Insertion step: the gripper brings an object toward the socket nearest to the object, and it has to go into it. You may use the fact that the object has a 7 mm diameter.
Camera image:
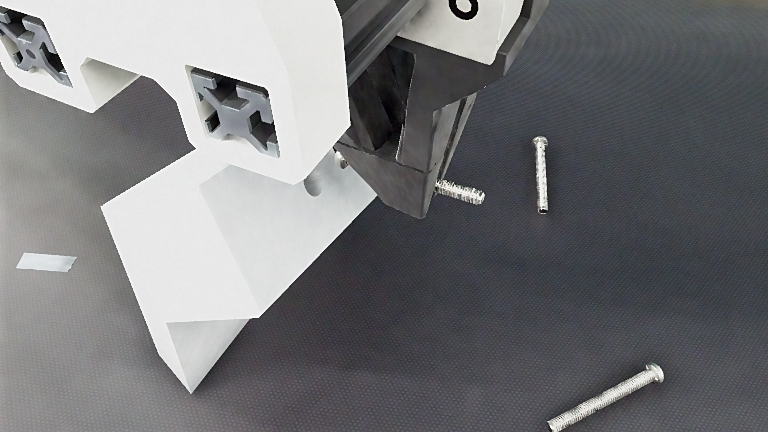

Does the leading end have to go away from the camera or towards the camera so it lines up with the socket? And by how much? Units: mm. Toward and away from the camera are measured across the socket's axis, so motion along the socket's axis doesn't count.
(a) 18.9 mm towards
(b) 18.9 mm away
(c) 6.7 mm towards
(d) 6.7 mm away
c
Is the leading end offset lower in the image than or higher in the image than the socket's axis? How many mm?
6.0 mm higher
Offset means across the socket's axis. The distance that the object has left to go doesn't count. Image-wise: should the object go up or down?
Down
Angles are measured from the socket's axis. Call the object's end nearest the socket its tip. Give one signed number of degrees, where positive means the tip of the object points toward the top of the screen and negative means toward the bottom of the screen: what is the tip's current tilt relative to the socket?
26.1
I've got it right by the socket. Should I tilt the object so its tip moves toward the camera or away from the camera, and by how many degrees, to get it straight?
Tip away from the camera, 8.3°
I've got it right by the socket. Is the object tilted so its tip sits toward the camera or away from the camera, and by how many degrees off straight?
Tip toward the camera, 8.3°
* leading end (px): [337, 154]
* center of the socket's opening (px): [313, 181]
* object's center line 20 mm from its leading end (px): [403, 174]
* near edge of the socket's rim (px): [303, 183]
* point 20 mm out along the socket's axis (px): [373, 170]
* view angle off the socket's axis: 52.2°
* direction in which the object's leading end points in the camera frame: [-0.90, -0.30, 0.32]
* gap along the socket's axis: 5.3 mm
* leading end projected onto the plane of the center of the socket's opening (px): [322, 157]
